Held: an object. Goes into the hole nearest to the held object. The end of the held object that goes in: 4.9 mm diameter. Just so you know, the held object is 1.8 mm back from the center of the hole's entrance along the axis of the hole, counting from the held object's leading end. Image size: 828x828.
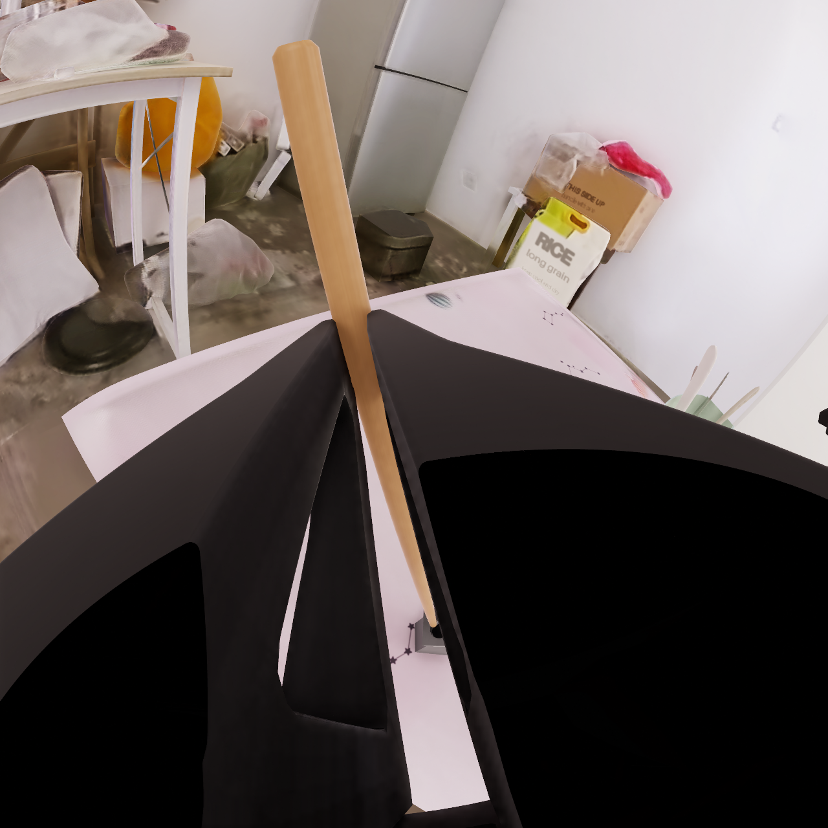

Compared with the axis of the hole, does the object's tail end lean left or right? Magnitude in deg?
1° left

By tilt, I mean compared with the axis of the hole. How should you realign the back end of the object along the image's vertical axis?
Tilt it down

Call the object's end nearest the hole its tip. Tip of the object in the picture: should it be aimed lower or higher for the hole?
higher

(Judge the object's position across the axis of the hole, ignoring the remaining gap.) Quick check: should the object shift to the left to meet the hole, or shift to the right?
It should shift to the right.

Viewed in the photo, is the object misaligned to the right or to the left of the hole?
Left

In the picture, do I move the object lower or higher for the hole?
Move it lower in the picture.

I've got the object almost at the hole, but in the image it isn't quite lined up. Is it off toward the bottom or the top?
top

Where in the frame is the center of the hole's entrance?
(439, 629)

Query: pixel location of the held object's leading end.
(433, 624)

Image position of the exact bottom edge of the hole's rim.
(439, 638)

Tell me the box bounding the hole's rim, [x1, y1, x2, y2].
[430, 621, 447, 638]

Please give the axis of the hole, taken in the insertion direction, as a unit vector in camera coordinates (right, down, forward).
[0.09, 0.54, 0.83]

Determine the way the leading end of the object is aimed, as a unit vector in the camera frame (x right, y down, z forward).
[0.11, 0.68, 0.73]

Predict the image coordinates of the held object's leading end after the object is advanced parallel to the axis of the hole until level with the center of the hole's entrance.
(433, 624)

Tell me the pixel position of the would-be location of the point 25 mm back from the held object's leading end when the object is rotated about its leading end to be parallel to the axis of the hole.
(431, 621)
